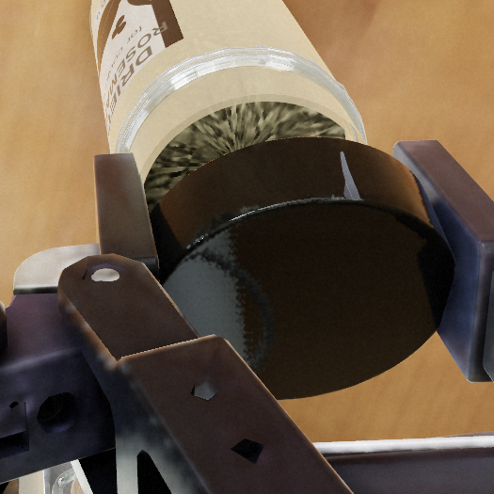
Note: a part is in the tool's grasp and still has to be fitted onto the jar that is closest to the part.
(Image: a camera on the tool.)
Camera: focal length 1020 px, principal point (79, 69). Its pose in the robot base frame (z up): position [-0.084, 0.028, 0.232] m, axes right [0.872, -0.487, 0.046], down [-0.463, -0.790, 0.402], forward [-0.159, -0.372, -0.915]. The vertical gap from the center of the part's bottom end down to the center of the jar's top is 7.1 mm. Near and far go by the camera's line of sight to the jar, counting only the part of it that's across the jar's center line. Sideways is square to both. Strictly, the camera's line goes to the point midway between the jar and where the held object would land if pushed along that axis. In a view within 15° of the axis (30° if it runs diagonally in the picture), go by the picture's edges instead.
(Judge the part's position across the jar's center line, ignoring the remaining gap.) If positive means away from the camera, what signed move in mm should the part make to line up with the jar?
-3.3 mm

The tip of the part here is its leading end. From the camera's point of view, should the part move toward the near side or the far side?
Toward the near side.

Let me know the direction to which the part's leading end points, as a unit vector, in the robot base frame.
[0.11, 0.22, -0.97]

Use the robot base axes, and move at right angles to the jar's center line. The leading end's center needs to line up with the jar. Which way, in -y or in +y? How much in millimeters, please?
+y, 3.5 mm

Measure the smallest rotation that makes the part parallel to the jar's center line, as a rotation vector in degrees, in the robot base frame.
[-13, 6, 0]

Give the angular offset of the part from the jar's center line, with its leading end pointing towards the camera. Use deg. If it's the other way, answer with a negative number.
+14

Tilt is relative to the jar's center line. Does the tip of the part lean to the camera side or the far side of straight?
It leans to the camera side, by 14°.

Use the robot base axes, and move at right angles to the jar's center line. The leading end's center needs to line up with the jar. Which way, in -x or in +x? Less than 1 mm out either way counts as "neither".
-x

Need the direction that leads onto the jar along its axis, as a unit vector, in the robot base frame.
[0.00, 0.00, -1.00]

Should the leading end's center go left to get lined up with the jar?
yes

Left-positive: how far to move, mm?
1.7 mm
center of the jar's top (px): (256, 207)
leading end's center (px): (282, 245)
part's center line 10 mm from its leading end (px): (297, 297)
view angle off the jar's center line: 34°
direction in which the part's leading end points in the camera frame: [-0.06, -0.62, 0.79]
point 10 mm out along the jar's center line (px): (269, 242)
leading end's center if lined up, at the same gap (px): (265, 232)
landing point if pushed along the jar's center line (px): (272, 220)
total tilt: 14°
